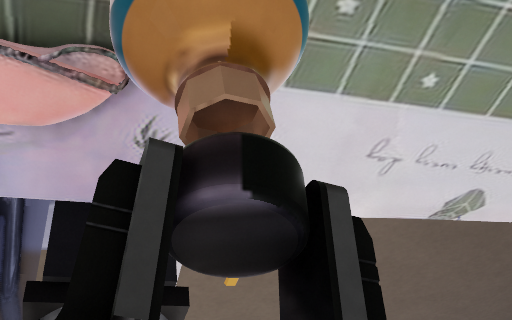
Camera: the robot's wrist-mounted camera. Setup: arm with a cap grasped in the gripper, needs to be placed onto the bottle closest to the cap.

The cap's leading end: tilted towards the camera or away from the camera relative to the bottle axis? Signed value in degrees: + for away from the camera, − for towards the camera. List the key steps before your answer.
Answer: If it were straight, the cap would be seen about 48° from end-on
It's seen about 48° from end-on
Its tail end leans 48 - 48 = 0°
Answer: 0
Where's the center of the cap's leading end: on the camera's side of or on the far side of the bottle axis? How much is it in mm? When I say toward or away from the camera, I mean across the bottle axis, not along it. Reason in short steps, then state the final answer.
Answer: Leading end at (234, 176), bottle at (227, 132)
Gap along the axis ≈ 20.0 mm
Pushed straight on, it lands at (225, 117)
Its miss has a component of 15.3 px towards the camera
Scale that way ≈ 2.97 px/mm
Offset = 15.3 / 2.97 = 5.2 mm
Answer: 5.2 mm to the camera's side
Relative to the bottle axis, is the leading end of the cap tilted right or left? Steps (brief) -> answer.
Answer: Leading end at (234, 176)
10 mm back along its center line: (235, 212)
If it were straight, that would be at (240, 211)
The difference has a component of 5.3 px left
At about 4.84 px/mm, that's 5.3 / 4.84 = 1.1 mm
Its tail end leans asin(1.1 / 10) = 6° that way, so its leading end points right
Answer: Right
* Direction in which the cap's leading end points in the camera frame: [-0.03, -0.72, 0.69]
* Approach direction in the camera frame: [-0.14, -0.71, 0.69]
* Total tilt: 6°
